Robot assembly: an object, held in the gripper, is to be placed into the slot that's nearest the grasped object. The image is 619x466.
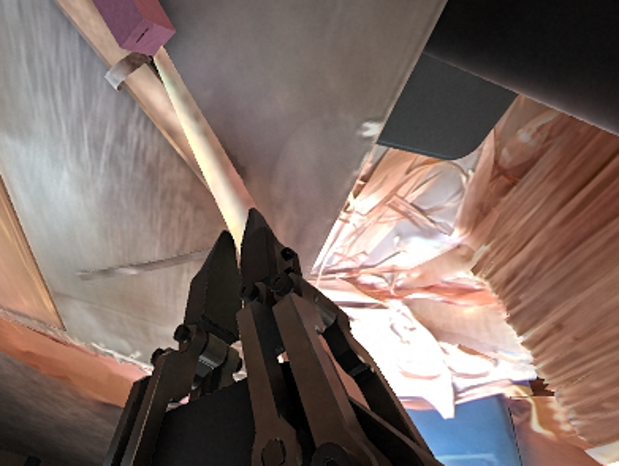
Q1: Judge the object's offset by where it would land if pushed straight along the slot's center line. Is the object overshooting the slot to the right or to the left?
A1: right
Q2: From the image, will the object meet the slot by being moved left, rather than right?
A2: Yes
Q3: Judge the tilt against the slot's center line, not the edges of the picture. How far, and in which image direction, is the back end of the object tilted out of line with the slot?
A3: 2° to the left
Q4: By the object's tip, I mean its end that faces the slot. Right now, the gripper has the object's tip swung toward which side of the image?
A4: Right
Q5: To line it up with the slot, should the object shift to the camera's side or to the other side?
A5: the camera's side
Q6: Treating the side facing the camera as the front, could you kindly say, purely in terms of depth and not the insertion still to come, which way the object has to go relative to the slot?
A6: Toward the front
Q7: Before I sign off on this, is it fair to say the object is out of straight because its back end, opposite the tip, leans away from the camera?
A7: No
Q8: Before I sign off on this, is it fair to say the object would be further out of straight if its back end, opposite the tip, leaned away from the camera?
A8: No
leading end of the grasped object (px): [157, 51]
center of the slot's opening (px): [142, 35]
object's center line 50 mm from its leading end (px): [178, 93]
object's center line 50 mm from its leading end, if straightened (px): [191, 109]
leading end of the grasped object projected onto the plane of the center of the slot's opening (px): [147, 34]
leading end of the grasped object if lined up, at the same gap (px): [152, 52]
